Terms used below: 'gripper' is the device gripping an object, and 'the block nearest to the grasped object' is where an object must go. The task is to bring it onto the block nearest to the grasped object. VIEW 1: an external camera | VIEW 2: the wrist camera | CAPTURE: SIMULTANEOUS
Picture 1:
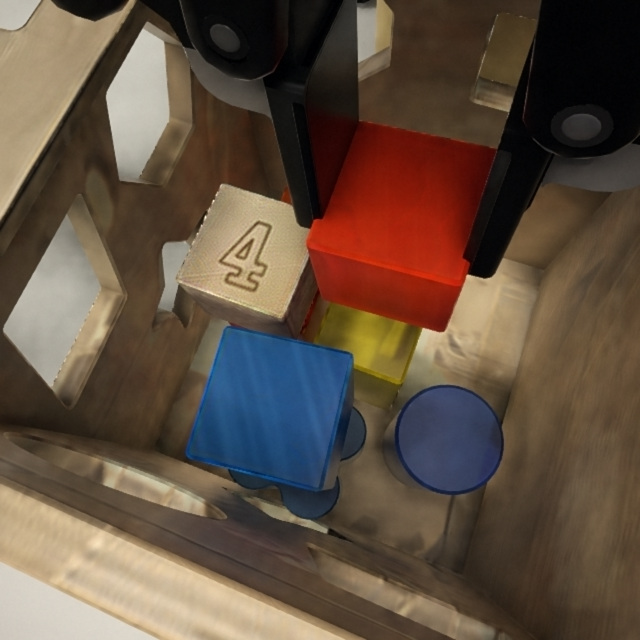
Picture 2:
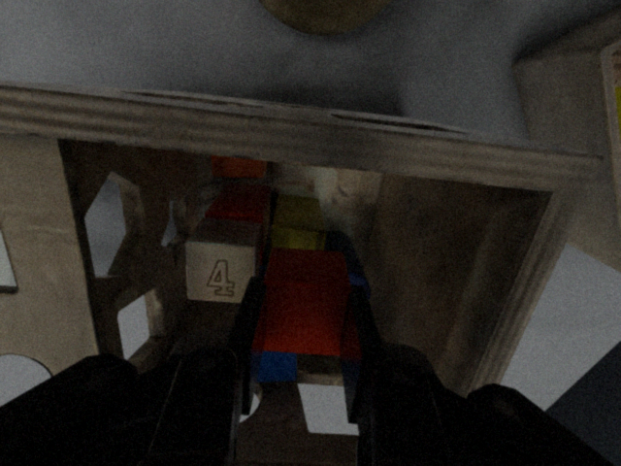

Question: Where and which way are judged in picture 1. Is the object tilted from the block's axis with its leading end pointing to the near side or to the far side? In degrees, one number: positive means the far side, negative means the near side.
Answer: -1
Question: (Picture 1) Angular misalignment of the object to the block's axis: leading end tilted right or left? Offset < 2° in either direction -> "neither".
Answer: right
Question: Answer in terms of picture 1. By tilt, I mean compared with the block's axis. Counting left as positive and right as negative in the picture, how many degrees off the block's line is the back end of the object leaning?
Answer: 3°
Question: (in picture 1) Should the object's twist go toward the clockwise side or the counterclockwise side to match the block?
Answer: clockwise
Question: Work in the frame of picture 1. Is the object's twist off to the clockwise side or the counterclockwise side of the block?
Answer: counterclockwise
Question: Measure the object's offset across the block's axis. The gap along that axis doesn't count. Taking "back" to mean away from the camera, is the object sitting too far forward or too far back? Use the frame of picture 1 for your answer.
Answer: too far back
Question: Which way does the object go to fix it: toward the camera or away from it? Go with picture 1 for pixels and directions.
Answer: Toward the camera, 5 mm.
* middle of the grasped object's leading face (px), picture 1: (399, 260)
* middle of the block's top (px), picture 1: (372, 323)
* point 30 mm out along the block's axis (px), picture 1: (376, 286)
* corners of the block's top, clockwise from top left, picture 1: (344, 265), (434, 296), (402, 385), (308, 350)
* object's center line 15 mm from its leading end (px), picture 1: (401, 228)
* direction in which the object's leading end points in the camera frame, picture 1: [0.11, 0.32, 0.94]
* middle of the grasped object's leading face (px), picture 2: (305, 279)
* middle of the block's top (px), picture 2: (296, 253)
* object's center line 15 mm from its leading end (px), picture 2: (304, 300)
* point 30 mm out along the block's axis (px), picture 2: (296, 284)
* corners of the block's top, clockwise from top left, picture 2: (271, 225), (327, 231), (319, 278), (267, 273)
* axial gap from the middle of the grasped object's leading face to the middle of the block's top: 0.035 m
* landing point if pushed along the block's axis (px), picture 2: (303, 243)
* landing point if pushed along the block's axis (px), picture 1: (389, 309)
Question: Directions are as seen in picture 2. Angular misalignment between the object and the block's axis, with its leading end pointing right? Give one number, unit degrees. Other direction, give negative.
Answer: 3
